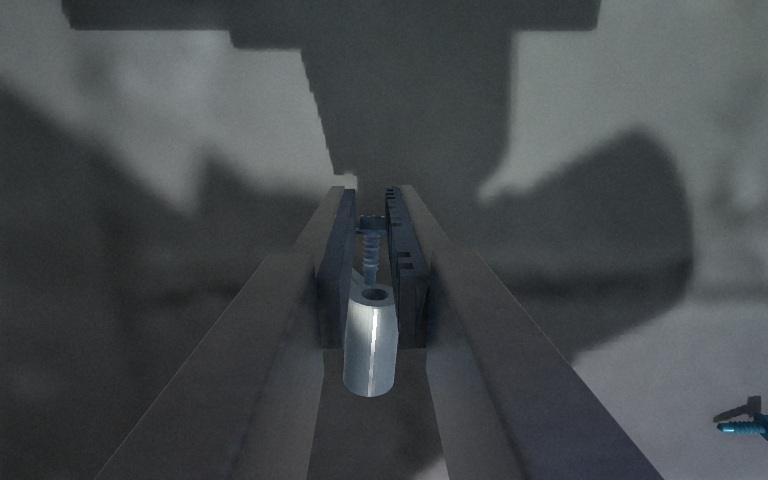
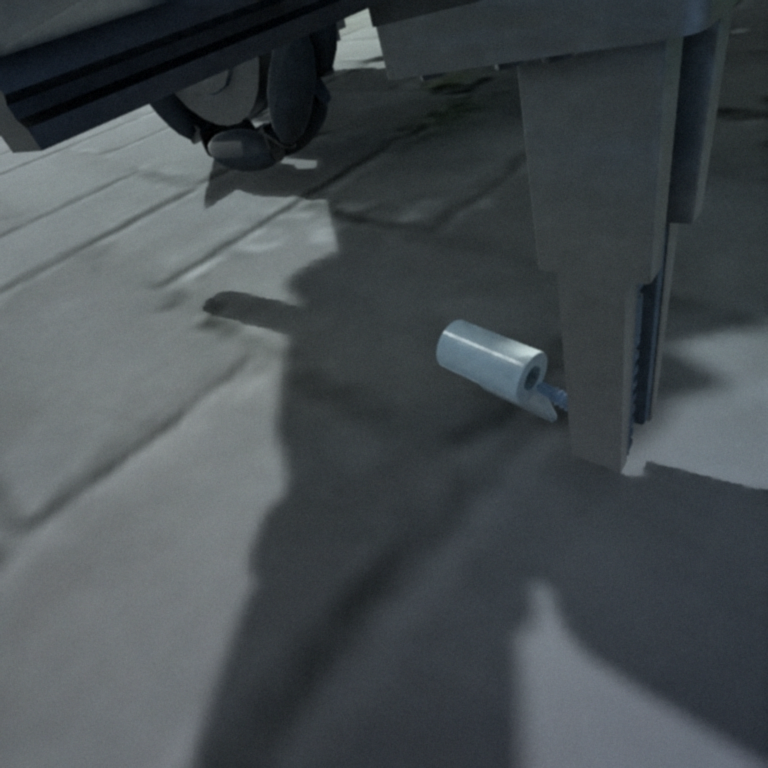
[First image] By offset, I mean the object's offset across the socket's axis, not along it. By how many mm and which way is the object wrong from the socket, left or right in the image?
1.7 mm left
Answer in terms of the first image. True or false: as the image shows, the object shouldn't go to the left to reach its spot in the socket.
True
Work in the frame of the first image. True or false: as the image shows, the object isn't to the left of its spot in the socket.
False
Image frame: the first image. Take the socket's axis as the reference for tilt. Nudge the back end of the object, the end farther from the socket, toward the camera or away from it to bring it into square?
Toward the camera
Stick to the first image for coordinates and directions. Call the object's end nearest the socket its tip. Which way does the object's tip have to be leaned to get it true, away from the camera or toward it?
Away
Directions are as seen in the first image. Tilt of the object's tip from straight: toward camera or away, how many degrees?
Toward, 8.8°
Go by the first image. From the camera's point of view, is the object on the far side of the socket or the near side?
The far side
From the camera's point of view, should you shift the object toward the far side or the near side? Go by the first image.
The near side
